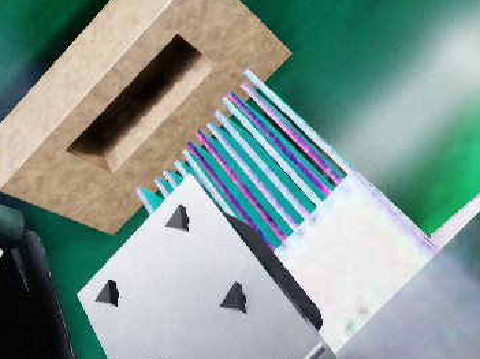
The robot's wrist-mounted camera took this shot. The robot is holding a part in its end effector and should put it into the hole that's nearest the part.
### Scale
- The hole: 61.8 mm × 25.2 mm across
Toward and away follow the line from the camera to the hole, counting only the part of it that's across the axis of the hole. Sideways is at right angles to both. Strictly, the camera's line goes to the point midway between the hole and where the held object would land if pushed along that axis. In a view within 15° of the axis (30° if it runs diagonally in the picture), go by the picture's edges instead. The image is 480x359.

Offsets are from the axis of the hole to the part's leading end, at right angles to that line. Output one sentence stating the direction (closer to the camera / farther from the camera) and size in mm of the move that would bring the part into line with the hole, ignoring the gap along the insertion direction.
Move it 12.9 mm closer to the camera.

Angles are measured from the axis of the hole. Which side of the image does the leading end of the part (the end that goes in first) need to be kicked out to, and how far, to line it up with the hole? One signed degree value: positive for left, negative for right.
-4°

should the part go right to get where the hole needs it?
no

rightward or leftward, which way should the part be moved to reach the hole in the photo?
leftward

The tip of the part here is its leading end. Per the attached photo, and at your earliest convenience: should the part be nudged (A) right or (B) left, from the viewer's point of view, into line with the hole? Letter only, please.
B

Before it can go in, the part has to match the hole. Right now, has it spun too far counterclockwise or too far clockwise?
clockwise
